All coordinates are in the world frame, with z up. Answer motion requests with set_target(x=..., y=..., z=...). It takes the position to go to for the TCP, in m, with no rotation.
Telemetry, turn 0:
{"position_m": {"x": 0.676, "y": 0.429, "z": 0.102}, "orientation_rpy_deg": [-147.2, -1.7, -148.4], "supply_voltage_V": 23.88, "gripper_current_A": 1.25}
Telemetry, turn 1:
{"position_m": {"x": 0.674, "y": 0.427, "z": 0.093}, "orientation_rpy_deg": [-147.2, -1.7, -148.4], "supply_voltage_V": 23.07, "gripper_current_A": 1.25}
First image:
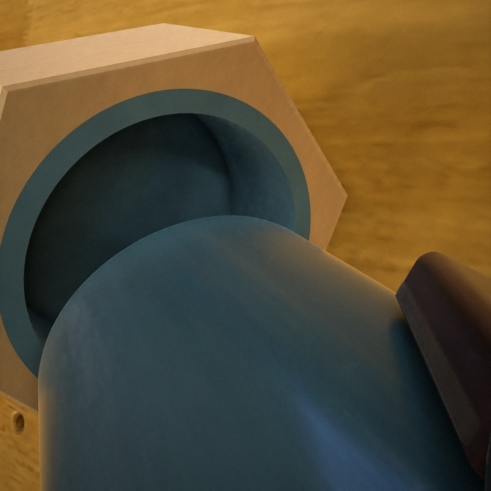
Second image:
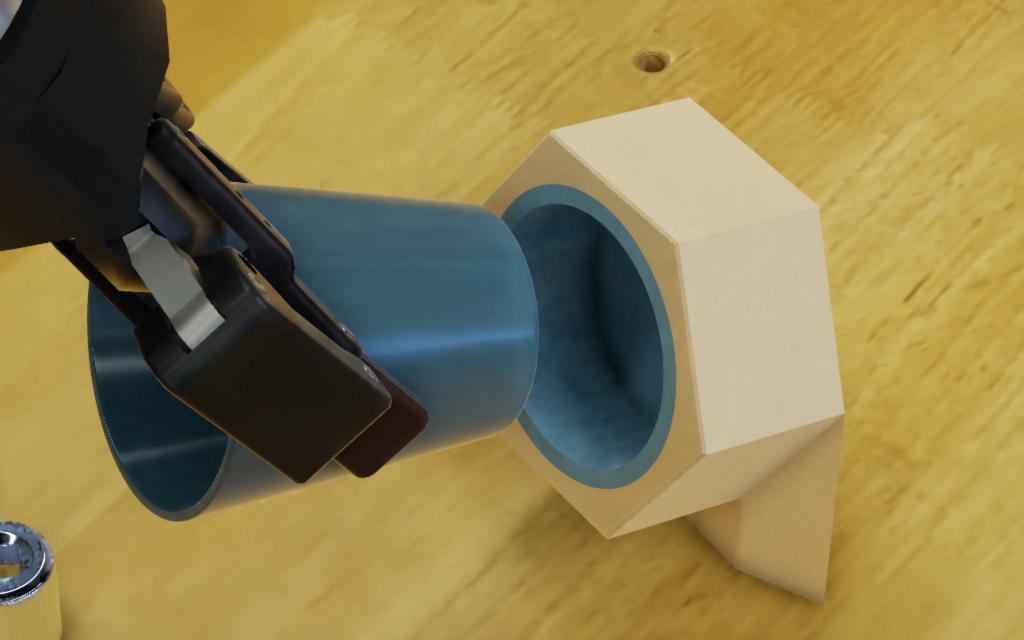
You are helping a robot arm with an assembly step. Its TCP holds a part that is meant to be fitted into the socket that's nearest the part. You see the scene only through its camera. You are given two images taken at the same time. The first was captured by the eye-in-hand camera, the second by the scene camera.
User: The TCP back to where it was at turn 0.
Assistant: set_target(x=0.676, y=0.429, z=0.102)
